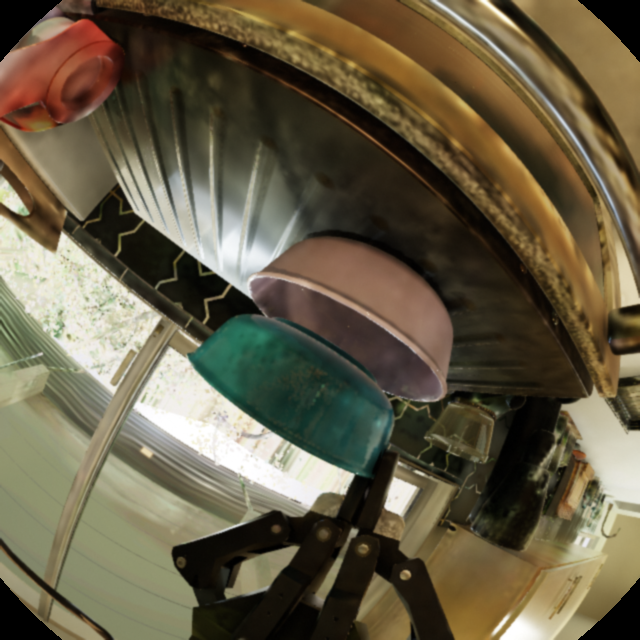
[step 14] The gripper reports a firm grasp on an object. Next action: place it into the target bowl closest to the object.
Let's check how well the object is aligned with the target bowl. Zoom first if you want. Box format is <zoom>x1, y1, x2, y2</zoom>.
<zoom>180, 140, 520, 480</zoom>
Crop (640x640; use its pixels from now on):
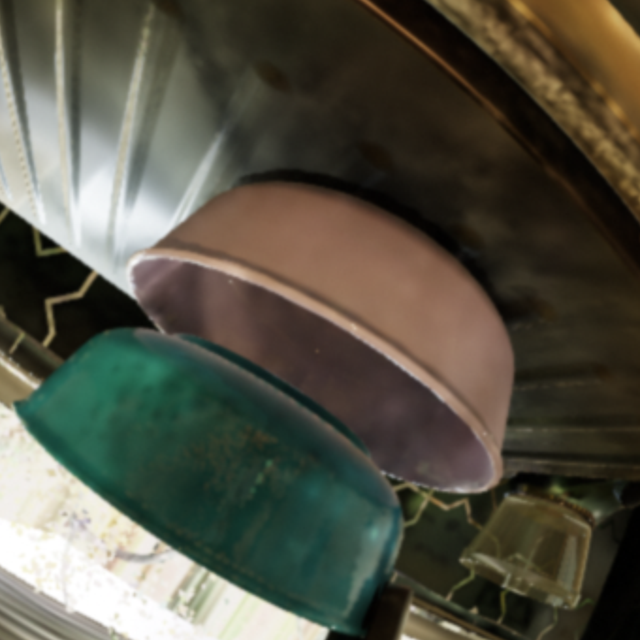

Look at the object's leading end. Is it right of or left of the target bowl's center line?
left

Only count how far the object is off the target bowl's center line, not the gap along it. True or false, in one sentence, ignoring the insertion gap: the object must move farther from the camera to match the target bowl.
False, it must not move farther from the camera.

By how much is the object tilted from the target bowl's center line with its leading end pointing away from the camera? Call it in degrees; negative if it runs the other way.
-1

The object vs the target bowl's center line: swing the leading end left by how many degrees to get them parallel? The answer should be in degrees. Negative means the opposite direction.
+1
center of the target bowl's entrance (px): (300, 390)
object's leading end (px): (269, 401)
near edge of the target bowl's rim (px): (344, 327)
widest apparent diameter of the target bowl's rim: 412 px
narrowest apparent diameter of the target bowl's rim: 111 px
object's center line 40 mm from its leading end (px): (194, 519)
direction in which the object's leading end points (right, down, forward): [0.53, -0.81, 0.27]
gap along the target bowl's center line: 5.6 mm
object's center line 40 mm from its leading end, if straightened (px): (196, 520)
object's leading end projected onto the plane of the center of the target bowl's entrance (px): (279, 385)
